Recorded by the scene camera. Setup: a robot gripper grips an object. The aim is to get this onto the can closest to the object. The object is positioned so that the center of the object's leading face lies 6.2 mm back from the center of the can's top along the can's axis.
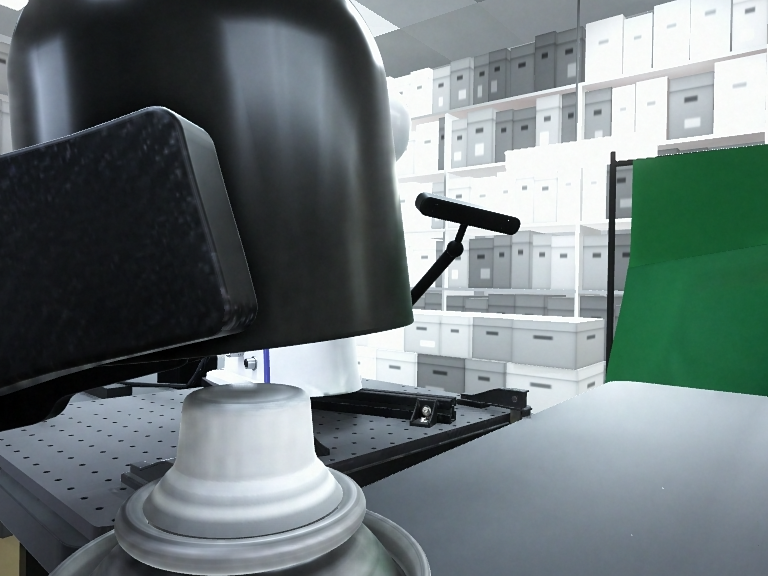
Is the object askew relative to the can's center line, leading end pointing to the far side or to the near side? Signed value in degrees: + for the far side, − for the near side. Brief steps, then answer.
If it were straight, the object would be seen about 84° from end-on
It's seen about 87° from end-on
Its upper end leans 87 - 84 = 3° to the far side, so its leading end points to the near side
=> -3
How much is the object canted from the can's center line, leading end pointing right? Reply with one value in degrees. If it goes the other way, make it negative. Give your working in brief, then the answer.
Leading end at (237, 340)
50 mm back along its center line: (205, 7)
If it were straight, that would be at (242, 2)
The difference has a component of 37.8 px left
At about 7.03 px/mm, that's 37.8 / 7.03 = 5.4 mm
Its upper end leans asin(5.4 / 50) = 6° that way, so its leading end points right
=> 6
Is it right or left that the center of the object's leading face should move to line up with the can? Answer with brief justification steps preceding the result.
Leading end at (237, 340), can at (248, 391)
Gap along the axis ≈ 6.2 mm
Pushed straight on, it lands at (237, 381)
Its miss has a component of 11.7 px left
Scale that way ≈ 7.26 px/mm
Offset = 11.7 / 7.26 = 1.6 mm
=> right
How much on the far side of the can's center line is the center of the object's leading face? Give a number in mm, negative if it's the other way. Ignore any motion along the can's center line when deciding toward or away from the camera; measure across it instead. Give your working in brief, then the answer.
Leading end at (237, 340), can at (248, 391)
Gap along the axis ≈ 6.2 mm
Pushed straight on, it lands at (237, 381)
Its miss has a component of 10.3 px to the far side
Scale that way ≈ 1.27 px/mm
Offset = 10.3 / 1.27 = 8.1 mm
=> 8.1
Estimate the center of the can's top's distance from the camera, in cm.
7.9 cm
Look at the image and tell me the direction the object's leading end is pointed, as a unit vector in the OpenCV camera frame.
[0.10, 0.99, -0.01]
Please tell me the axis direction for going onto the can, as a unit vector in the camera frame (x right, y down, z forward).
[-0.02, 1.00, 0.01]
